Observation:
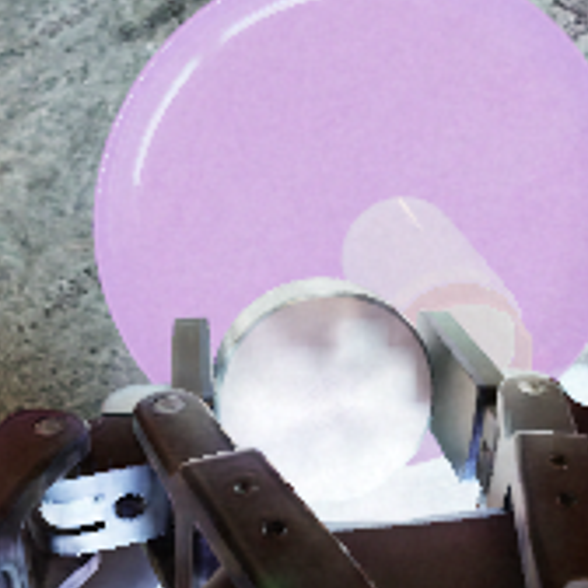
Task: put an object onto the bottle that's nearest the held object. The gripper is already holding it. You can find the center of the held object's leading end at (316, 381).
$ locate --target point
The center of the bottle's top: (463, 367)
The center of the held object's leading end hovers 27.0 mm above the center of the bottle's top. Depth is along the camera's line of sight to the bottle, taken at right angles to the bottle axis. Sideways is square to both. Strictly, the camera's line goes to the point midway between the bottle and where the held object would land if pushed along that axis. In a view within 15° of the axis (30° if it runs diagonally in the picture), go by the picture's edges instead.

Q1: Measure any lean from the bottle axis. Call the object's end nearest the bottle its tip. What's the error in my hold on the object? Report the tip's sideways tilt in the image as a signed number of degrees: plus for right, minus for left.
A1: -8.0°
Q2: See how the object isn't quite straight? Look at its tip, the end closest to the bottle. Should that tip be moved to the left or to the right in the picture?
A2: Right
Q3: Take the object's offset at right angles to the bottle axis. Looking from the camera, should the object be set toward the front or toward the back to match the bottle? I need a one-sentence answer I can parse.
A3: It should be set toward the back.
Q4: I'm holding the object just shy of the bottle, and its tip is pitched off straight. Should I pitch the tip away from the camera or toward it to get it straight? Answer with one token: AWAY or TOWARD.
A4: TOWARD
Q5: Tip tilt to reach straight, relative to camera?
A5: 8.3° toward the camera.
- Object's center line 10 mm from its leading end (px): (325, 396)
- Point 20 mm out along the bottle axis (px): (484, 407)
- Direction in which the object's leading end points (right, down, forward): [0.01, -0.13, 0.99]
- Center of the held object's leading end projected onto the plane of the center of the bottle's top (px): (307, 328)
